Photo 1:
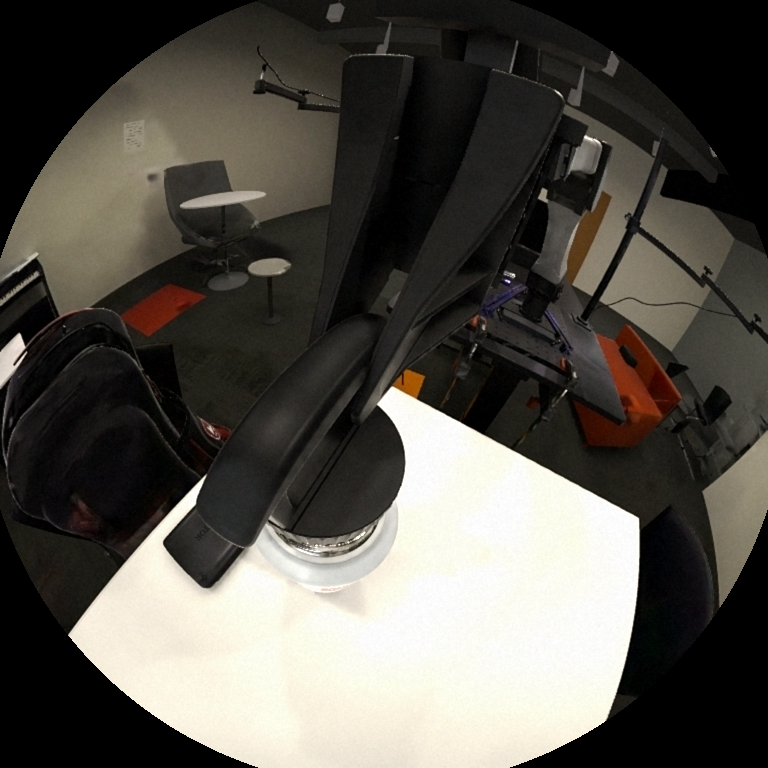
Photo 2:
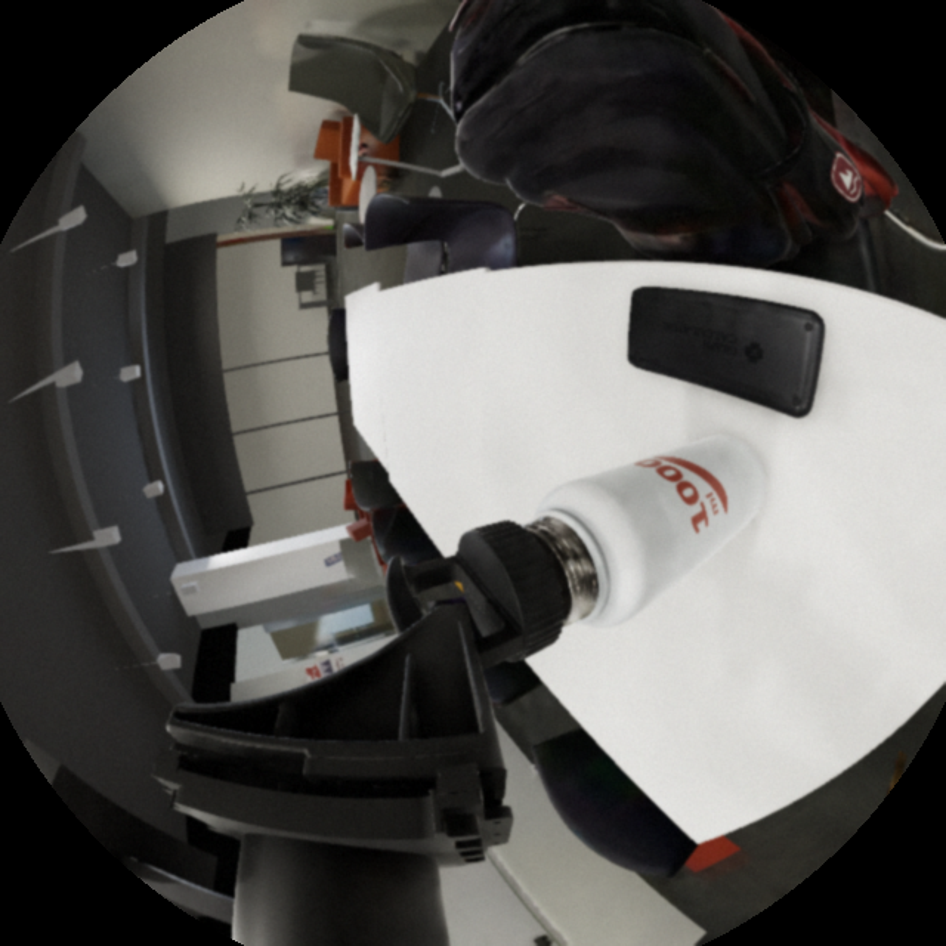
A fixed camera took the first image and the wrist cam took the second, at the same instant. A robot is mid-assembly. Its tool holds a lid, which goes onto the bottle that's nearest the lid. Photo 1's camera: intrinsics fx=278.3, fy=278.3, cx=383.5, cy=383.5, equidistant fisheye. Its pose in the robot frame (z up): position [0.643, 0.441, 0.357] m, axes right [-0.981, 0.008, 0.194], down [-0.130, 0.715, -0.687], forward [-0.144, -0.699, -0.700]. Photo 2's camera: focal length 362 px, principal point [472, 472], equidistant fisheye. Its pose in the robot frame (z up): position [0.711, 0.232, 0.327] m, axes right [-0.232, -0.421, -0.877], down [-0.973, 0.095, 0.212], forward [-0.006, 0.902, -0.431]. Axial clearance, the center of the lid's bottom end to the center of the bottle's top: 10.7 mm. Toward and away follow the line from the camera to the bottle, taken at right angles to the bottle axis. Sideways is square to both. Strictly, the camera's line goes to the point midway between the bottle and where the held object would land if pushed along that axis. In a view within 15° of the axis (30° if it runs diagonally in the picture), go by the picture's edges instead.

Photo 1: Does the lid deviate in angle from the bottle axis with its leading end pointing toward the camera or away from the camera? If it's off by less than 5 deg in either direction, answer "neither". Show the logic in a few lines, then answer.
Leading end at [320, 471]
50 mm back along its center line: [318, 405]
If it were straight, that would be at [321, 399]
The difference has a component of 5.4 px toward the camera
At about 2.54 px/mm, that's 5.4 / 2.54 = 2.1 mm
Its back end leans asin(2.1 / 50) = 2° that way, so its leading end points away from the camera
So: neither
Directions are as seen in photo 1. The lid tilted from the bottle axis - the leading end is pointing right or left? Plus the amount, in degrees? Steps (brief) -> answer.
Leading end at [320, 471]
50 mm back along its center line: [318, 405]
If it were straight, that would be at [321, 399]
The difference has a component of 2.7 px left
At about 3.27 px/mm, that's 2.7 / 3.27 = 0.8 mm
Its back end leans asin(0.8 / 50) = 1° that way, so its leading end points right
So: Right, 1 deg
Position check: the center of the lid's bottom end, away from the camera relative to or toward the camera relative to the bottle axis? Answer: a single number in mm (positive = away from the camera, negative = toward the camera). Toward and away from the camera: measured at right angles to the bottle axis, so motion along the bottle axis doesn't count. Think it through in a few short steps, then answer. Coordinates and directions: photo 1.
Photo 1: leading end at [320, 471], bottle at [323, 489]
Photo 2: leading end at [523, 584], bottle at [536, 579]
Let g be the gap along the axis, d the offset away from photo 1's camera, and s the offset to the right in photo 1
s ≈ -1.7 mm
In photo 1 it looks 8.1 mm out along the axis: 0.38 g + 0.93 d + 0.02 s = 8.1
In photo 2 it looks 7.0 mm out along the axis: 0.87 g - 0.47 d + 0.14 s = 7.0
Solving: g = 10.7 mm, d = 4.4 mm
So: 4.4
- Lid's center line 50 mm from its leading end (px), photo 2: [430, 617]
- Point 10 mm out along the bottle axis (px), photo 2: [520, 586]
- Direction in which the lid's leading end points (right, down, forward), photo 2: [0.90, -0.20, 0.39]
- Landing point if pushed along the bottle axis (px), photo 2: [539, 577]
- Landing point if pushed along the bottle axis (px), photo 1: [320, 480]
